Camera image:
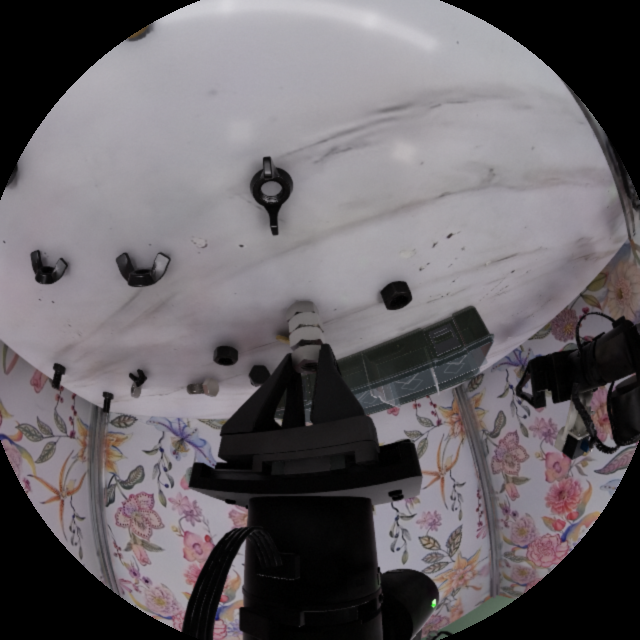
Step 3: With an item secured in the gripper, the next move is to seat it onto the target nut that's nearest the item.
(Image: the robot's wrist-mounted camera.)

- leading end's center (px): (309, 352)
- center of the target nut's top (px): (308, 348)
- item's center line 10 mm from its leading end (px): (310, 365)
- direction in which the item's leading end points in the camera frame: [-0.14, -0.82, 0.56]

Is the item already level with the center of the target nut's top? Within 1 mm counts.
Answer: no
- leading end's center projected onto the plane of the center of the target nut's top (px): (308, 346)
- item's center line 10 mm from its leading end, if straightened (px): (311, 365)

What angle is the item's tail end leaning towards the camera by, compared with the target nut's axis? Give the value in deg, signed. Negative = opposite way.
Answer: 1

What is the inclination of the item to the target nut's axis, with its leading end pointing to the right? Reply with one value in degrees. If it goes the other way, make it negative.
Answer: 0

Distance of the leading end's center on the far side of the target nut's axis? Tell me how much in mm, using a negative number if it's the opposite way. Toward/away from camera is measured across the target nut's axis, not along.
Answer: -2.9

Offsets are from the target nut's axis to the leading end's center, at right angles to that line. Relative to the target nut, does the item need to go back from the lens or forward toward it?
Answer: Back from the lens, 2.9 mm.
